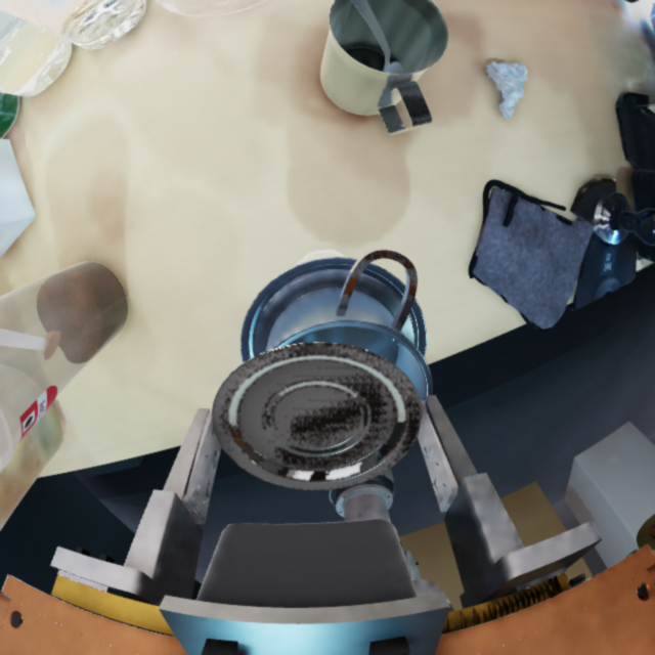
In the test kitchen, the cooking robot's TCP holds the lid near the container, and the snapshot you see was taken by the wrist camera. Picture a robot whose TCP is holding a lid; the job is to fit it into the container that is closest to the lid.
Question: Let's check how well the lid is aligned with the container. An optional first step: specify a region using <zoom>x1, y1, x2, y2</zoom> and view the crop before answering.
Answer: <zoom>160, 260, 510, 610</zoom>
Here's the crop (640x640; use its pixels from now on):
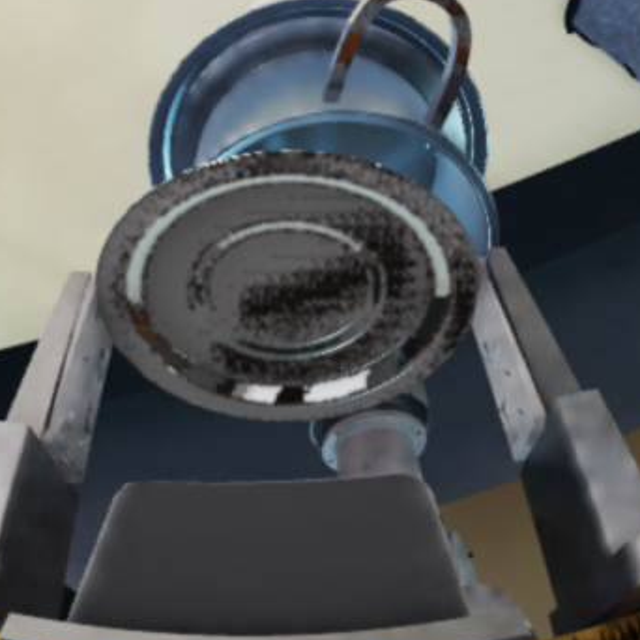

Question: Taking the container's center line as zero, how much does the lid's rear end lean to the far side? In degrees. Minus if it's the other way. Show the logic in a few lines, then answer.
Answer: If it were straight, the lid would be seen about 39° from end-on
It's seen about 45° from end-on
Its rear end leans 45 - 39 = 6° to the far side, so its leading end points to the near side
Final answer: +6

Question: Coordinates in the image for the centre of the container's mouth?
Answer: (336, 267)

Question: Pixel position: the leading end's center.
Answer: (287, 289)

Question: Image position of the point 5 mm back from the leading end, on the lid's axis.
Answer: (288, 307)

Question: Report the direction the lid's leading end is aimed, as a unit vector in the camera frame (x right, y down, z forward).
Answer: [-0.04, -0.48, 0.87]

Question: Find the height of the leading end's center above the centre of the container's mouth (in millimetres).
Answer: 5.8

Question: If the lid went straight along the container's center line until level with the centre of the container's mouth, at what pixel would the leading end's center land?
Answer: (287, 272)

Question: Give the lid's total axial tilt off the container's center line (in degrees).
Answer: 6
